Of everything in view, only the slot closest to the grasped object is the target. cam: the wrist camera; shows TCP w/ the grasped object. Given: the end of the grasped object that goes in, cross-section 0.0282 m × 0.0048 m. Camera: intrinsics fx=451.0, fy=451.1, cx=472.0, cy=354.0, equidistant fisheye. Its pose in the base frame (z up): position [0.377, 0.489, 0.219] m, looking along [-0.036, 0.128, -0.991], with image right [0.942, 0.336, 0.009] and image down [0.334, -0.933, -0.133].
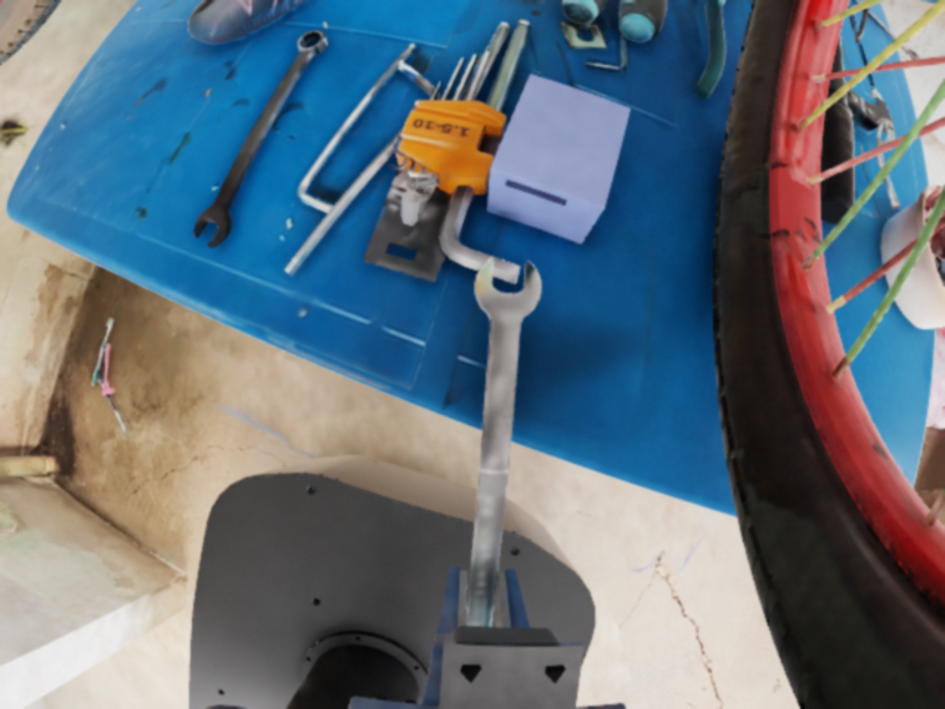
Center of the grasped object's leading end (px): [509, 259]
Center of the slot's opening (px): [535, 192]
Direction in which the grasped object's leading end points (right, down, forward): [0.08, -0.99, 0.08]
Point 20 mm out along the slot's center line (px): [522, 229]
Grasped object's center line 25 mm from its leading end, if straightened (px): [490, 313]
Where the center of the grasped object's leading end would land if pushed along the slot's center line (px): [534, 189]
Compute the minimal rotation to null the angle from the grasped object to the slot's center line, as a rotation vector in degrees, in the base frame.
[-3, 0, -15]
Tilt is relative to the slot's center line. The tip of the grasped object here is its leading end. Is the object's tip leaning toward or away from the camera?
It's leaning toward the camera.
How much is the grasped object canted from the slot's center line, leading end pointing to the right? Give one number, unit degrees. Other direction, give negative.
-15
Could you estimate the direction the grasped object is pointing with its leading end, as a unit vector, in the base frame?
[-0.26, 0.96, 0.06]
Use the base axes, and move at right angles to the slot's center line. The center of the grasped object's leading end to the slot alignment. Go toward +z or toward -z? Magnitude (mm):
2.3 mm -z
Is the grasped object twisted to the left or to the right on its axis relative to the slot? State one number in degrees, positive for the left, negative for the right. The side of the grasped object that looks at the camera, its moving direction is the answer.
-2
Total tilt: 15 degrees
